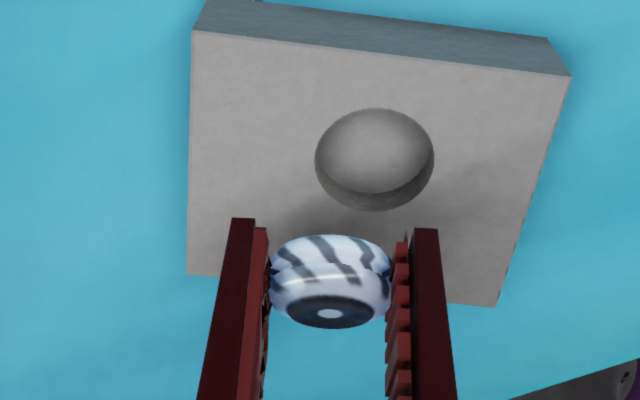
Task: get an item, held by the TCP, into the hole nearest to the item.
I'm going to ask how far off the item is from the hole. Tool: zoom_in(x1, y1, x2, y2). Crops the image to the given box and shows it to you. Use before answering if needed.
zoom_in(180, 0, 560, 380)
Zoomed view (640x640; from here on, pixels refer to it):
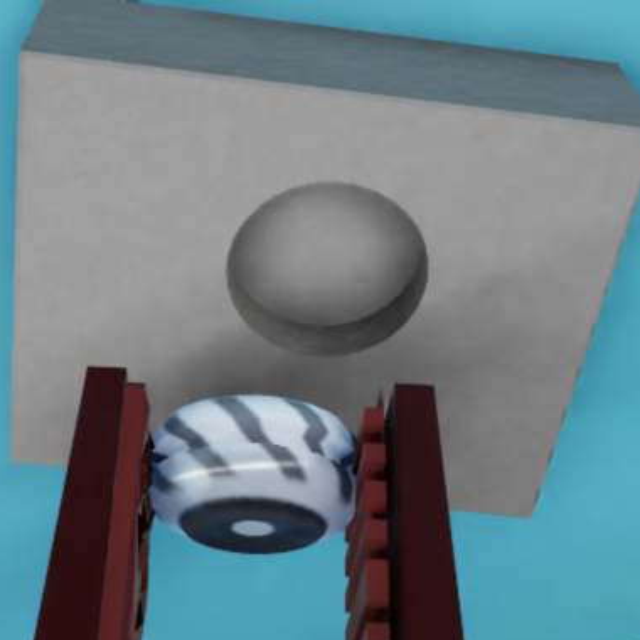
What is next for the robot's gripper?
Swing the item's back end 2 degrees right and 27 degrees closer to the camera, pivoting on its leading end. Move the item 8.4 mm right and 8.0 mm closer to the camera. Then guide it straight in.
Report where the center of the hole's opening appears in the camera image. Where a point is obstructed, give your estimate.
(327, 273)
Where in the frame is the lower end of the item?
(256, 425)
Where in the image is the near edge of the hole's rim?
(326, 181)
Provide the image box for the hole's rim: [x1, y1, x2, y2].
[225, 181, 428, 357]
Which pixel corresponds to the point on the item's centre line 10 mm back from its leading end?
(253, 511)
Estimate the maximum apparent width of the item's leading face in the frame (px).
182
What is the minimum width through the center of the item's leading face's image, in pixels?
80
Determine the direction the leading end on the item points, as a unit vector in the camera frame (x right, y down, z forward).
[0.04, -0.86, 0.50]
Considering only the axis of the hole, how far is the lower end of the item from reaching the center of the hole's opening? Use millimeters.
18.9 mm
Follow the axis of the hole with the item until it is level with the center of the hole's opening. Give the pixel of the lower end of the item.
(258, 331)
